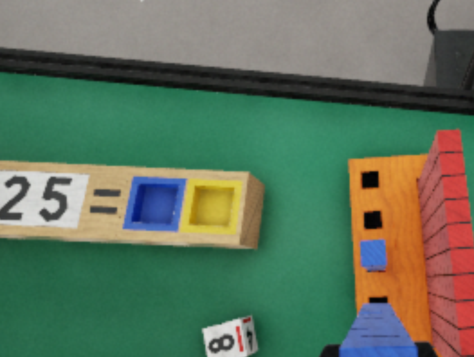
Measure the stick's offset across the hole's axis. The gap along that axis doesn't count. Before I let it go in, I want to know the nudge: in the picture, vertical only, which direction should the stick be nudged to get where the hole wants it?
Down

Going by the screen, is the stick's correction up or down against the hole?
The correction is down on the screen.

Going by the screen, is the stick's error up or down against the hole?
The error is up on the screen.
